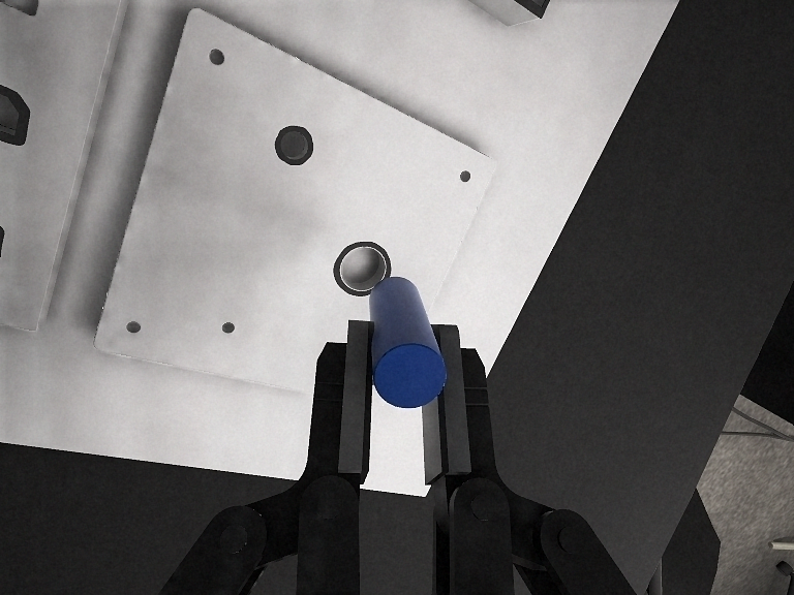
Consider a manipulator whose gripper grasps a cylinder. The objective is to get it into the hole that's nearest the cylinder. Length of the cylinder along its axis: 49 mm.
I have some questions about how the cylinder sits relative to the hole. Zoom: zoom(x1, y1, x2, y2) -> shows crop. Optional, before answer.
zoom(290, 160, 530, 400)
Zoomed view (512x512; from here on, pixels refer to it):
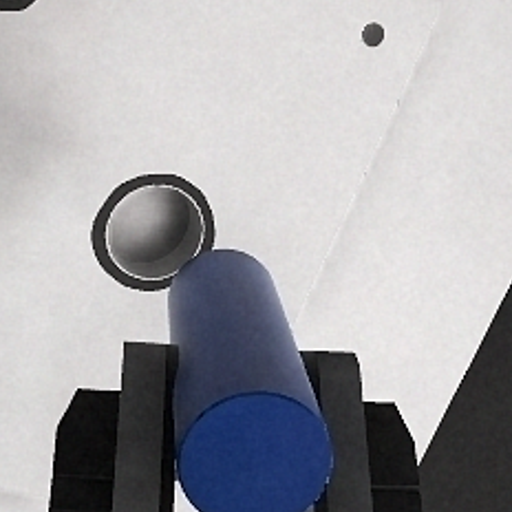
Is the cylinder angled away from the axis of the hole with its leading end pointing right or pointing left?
right
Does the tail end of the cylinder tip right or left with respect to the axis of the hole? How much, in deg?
14° left
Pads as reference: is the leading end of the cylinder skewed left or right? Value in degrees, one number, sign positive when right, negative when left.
0
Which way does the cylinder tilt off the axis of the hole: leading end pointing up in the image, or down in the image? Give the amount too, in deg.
3° down
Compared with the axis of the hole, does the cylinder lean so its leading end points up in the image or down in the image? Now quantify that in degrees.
3° down
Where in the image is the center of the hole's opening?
(155, 233)
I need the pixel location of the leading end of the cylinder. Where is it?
(222, 300)
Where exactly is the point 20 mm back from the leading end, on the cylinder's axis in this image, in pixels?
(233, 353)
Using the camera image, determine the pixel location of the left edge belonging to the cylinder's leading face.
(167, 302)
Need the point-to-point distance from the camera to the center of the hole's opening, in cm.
18.0 cm
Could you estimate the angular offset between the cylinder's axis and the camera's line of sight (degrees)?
20
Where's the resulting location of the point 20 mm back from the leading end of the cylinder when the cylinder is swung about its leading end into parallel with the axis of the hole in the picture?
(268, 356)
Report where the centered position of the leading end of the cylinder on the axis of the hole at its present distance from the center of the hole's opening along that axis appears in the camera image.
(210, 302)
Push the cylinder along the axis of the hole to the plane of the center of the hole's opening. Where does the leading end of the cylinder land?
(165, 231)
